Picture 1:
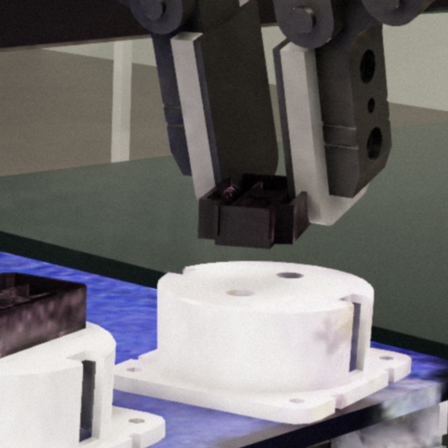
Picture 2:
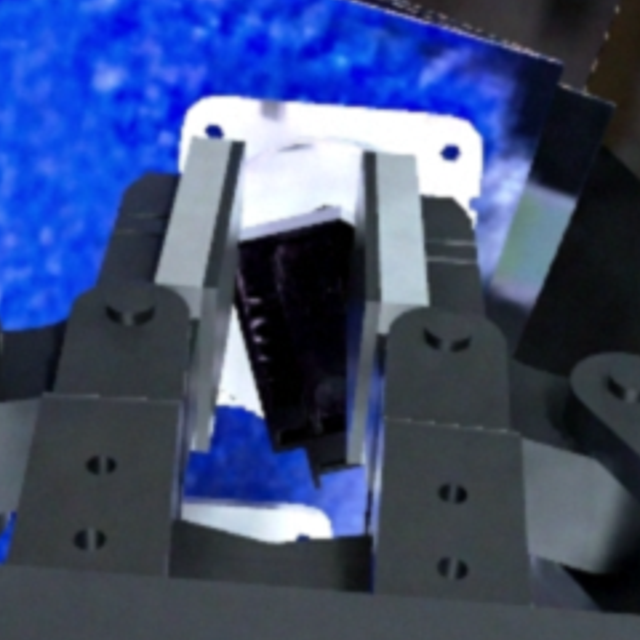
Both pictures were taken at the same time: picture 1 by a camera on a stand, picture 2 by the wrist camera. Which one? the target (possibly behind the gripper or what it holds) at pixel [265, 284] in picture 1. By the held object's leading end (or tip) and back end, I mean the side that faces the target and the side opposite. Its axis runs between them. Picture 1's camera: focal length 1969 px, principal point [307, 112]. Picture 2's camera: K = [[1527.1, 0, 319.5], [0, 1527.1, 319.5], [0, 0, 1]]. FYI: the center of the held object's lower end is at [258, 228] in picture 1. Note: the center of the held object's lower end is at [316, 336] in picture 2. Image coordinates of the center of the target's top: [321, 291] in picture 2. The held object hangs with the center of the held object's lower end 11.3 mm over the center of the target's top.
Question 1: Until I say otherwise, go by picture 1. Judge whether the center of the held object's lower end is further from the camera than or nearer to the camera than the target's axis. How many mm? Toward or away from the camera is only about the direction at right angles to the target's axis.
Nearer, 2.6 mm
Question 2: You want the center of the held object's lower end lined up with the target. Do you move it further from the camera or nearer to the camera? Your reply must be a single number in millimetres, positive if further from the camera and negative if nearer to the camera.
2.6
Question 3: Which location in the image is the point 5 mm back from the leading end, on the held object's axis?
[259, 202]
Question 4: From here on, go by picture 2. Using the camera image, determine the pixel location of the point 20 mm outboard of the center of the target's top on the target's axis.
[321, 332]
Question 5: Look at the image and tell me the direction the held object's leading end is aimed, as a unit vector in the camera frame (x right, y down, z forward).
[0.00, -0.29, 0.96]
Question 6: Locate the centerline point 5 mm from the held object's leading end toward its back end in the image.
[316, 347]
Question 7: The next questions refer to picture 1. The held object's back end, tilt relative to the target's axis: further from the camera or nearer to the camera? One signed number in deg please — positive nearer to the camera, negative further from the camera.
0.7
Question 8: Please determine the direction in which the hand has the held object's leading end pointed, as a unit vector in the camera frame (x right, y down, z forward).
[-0.04, 0.99, 0.15]
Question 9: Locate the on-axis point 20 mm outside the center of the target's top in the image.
[269, 181]
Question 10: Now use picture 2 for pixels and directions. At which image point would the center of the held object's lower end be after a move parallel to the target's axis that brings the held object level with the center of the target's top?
[317, 313]
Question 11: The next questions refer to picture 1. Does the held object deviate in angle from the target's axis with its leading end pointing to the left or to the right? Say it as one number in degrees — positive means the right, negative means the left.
0.1
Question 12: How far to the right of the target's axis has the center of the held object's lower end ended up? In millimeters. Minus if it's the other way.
-1.9
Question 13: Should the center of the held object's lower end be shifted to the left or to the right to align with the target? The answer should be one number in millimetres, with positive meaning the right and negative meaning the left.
1.9
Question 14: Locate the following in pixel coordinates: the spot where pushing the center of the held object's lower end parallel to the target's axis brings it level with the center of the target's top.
[256, 286]
